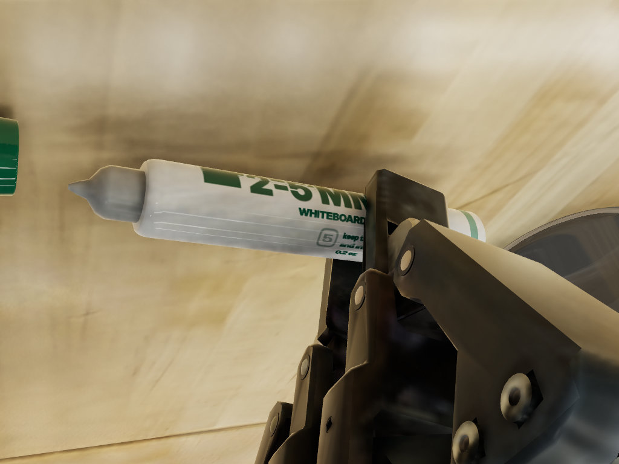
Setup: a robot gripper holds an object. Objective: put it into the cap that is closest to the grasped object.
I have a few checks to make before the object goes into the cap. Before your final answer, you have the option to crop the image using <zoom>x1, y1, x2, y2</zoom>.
<zoom>0, 0, 350, 350</zoom>
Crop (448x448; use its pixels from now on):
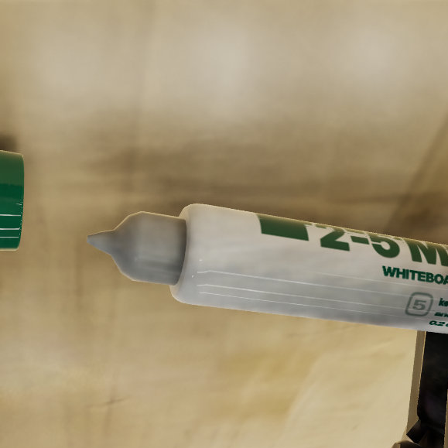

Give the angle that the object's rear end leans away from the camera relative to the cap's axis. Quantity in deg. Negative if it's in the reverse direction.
-2.7

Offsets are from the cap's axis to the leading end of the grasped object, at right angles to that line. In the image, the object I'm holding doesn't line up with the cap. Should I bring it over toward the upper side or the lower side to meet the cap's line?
upper

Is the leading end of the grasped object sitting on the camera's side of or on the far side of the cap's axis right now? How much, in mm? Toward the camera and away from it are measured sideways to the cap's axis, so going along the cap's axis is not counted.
Can't tell exactly from this view: somewhere between 6.0 mm to the camera's side and 4.0 mm to the far side. A closer look or another angle would help.

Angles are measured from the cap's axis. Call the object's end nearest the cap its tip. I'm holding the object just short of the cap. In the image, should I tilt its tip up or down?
Down

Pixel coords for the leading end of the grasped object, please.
[86, 238]

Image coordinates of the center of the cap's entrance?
[20, 202]

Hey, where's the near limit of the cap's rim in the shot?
[23, 201]

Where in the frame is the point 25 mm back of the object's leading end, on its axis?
[235, 259]

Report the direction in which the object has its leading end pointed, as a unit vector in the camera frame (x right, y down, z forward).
[-0.89, -0.12, -0.44]

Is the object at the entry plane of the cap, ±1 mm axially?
No

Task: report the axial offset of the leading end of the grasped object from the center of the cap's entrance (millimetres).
10.4

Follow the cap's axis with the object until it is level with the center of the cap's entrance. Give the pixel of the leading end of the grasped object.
[17, 234]

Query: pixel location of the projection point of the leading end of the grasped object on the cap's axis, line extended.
[89, 208]

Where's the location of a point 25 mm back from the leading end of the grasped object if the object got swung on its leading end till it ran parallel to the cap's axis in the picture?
[234, 248]
